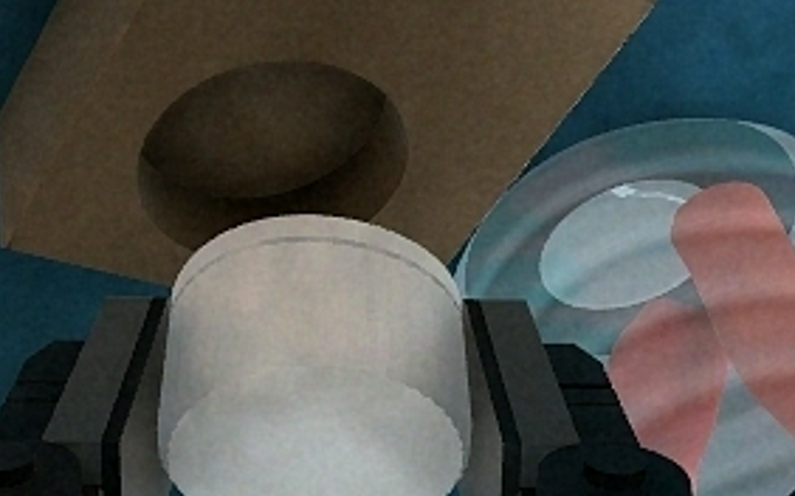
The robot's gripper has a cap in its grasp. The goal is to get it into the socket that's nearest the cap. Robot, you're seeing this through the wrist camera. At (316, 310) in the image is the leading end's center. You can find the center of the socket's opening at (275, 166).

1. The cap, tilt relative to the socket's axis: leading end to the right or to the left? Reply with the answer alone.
right
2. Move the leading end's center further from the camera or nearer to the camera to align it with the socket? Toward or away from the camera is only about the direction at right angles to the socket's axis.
nearer
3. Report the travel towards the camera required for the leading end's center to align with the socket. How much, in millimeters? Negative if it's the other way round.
2.3
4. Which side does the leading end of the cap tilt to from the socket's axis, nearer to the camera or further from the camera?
further
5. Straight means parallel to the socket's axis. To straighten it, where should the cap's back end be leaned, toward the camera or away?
It should be leaned away from the camera.
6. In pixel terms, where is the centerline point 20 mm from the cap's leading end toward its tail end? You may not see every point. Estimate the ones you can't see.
(315, 457)
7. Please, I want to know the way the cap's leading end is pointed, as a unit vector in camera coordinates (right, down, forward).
[-0.01, -0.67, 0.74]
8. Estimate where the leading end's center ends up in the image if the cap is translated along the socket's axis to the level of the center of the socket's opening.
(283, 178)
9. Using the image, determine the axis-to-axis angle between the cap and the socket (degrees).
11°
